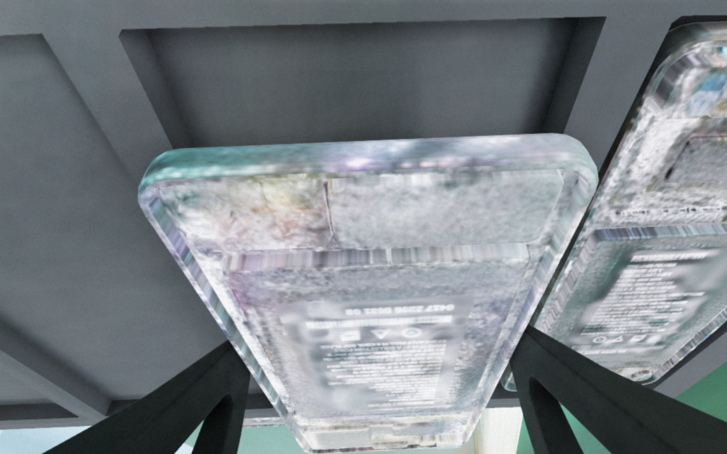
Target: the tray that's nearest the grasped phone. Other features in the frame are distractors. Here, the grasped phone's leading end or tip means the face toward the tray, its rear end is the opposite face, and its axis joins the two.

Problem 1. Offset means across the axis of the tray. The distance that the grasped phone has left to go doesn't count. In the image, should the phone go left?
Yes
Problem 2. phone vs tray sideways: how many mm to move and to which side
0.7 mm, left
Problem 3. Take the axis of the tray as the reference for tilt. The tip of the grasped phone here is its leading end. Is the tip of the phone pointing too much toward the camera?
Yes
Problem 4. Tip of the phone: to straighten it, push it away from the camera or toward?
Away
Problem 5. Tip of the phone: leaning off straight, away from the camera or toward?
Toward
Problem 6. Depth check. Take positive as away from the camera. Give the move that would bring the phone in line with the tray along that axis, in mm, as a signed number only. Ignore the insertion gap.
-3.6
